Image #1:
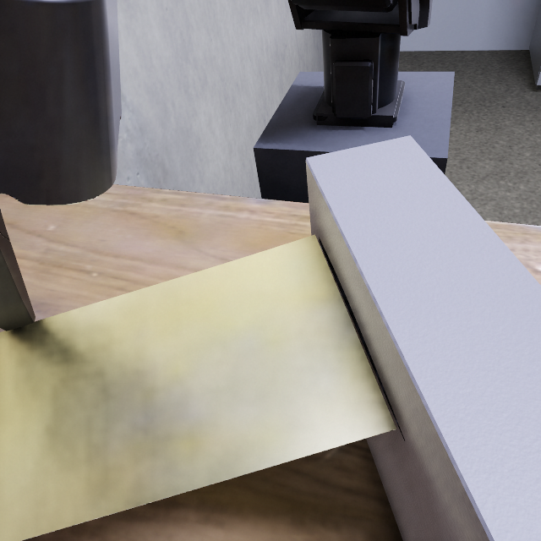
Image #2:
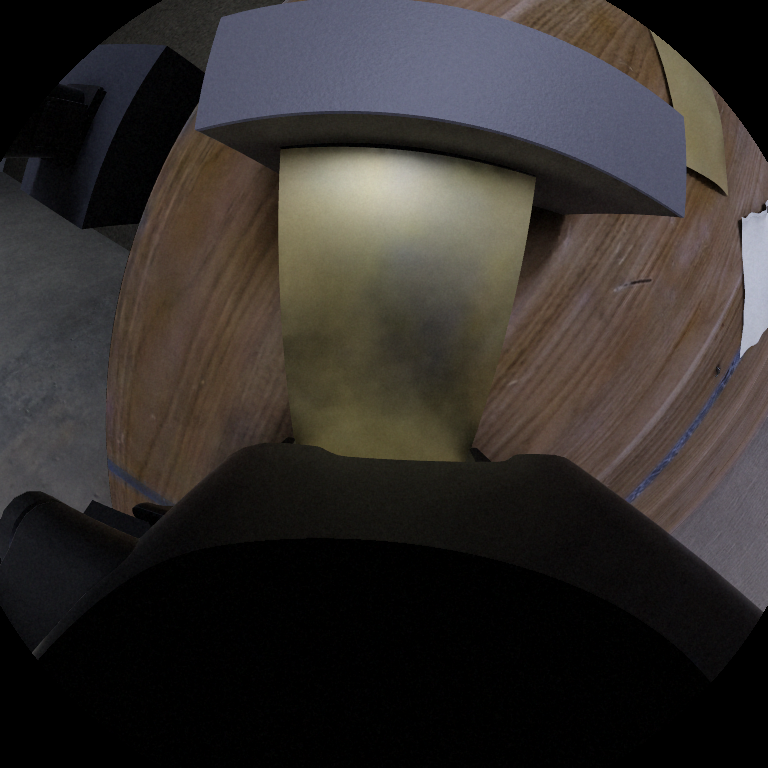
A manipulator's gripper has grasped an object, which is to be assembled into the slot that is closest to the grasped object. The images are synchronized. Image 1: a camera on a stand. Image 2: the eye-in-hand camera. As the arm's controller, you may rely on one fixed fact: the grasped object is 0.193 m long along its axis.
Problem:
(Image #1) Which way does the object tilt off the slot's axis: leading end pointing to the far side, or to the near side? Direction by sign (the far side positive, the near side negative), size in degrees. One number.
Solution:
-4
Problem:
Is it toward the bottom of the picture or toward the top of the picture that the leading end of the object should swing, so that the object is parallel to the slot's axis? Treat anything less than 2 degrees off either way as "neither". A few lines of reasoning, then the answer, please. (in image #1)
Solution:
Leading end at [348, 312]
50 mm back along its center line: [200, 357]
If it were straight, that would be at [196, 348]
The difference has a component of 10.0 px toward the bottom of the picture
At about 3.15 px/mm, that's 10.0 / 3.15 = 3.2 mm
Its back end leans asin(3.2 / 50) = 4° that way, so its leading end points toward the top of the picture
Answer: Down
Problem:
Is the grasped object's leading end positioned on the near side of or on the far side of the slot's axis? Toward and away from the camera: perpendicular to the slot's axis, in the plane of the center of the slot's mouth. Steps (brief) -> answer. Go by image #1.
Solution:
Image #1: leading end at [348, 312], slot at [353, 317]
Image #2: leading end at [413, 151], slot at [413, 148]
Let g be the gap along the axis, d the offset away from image #1's camera, and s the offset downward in image #1
s ≈ -2.0 mm
In image #1 it looks 1.2 mm out along the axis: 0.98 g + 0.2 d = 1.2
In image #2 it looks 0.1 mm across the axis (right is positive): -0.66 d + 0.75 s = 0.1
Solving: g = 1.7 mm, d = -2.4 mm
Answer: Near side
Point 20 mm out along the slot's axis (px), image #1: [294, 331]
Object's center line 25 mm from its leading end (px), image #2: [406, 227]
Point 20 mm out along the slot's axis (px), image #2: [407, 207]
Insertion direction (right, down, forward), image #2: [0.08, -0.89, -0.45]
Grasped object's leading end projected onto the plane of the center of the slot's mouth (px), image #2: [413, 145]
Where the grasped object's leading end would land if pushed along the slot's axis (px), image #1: [353, 311]
